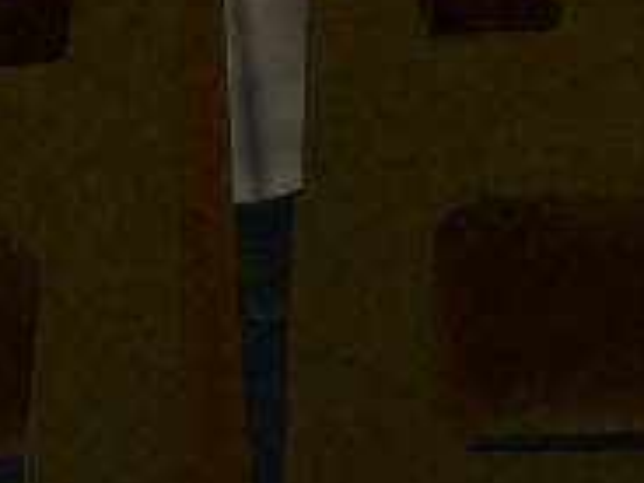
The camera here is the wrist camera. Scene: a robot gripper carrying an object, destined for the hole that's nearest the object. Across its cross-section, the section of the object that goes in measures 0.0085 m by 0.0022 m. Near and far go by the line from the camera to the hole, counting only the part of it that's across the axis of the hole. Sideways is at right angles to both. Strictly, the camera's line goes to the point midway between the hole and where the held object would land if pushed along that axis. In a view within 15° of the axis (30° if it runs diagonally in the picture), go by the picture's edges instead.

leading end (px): [249, 182]
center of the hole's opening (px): [310, 287]
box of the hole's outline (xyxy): [222, 253, 398, 320]
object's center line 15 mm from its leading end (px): [234, 85]
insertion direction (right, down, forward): [0.16, 0.41, 0.90]
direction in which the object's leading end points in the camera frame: [0.05, 0.43, 0.90]
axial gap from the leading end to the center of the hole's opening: 18 mm
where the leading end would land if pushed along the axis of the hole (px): [299, 276]
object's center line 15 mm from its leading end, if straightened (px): [199, 88]
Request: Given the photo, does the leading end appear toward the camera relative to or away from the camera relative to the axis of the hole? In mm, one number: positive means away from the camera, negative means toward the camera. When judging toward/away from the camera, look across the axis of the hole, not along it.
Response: 1
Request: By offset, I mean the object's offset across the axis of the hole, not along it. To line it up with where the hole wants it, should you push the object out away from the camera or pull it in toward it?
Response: Pull in
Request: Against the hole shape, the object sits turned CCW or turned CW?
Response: CCW
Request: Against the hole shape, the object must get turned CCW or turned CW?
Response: CW
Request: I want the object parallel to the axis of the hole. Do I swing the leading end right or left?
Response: right
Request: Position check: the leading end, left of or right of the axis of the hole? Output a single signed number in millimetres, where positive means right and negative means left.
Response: 0
